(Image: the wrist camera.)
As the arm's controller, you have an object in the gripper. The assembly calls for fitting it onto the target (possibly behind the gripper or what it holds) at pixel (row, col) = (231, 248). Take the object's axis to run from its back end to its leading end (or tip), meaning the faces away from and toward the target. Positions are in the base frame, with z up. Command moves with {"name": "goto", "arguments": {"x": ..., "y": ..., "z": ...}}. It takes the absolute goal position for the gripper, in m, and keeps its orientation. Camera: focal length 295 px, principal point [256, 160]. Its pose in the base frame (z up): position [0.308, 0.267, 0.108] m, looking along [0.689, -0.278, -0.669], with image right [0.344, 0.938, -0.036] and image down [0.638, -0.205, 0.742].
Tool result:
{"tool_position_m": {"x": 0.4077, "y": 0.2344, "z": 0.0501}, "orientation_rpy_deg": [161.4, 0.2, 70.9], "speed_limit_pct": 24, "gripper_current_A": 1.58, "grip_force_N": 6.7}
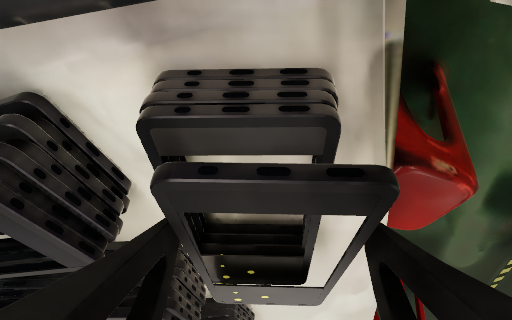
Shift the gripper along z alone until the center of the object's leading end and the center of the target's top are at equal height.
{"name": "goto", "arguments": {"x": 0.4077, "y": 0.2344, "z": 0.0362}}

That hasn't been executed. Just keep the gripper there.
{"name": "goto", "arguments": {"x": 0.4077, "y": 0.2344, "z": 0.0501}}
